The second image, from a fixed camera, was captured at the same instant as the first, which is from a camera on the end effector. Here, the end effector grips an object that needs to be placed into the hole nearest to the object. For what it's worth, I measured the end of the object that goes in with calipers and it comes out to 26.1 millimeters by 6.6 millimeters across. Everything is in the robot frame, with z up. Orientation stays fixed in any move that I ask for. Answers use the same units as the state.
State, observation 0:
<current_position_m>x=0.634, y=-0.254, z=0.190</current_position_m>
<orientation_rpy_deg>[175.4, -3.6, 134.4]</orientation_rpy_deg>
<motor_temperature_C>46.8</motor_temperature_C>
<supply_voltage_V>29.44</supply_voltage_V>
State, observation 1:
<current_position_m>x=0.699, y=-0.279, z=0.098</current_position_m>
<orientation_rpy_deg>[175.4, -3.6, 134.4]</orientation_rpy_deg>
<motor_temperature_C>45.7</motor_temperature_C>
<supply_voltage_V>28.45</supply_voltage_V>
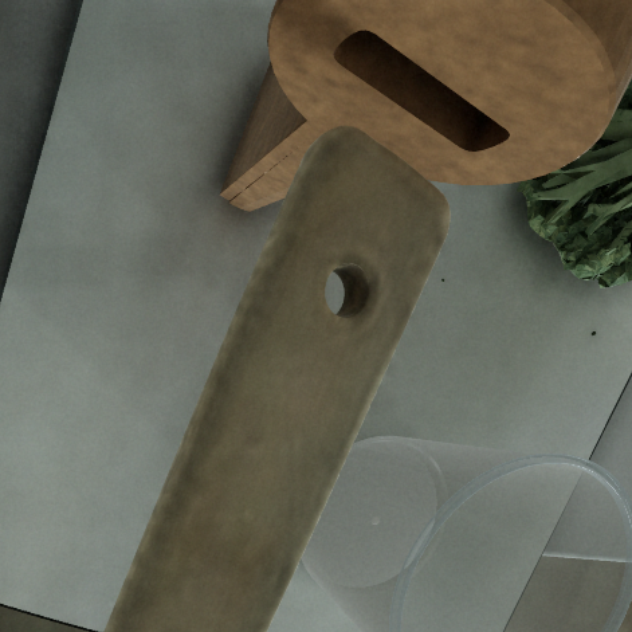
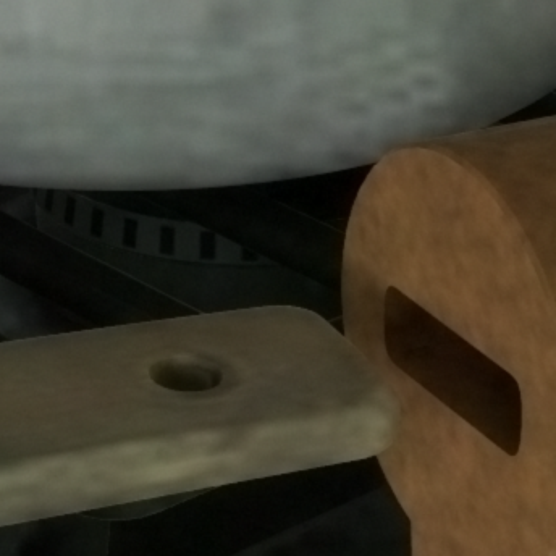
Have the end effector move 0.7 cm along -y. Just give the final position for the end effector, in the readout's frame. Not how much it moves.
x=0.699, y=-0.286, z=0.098
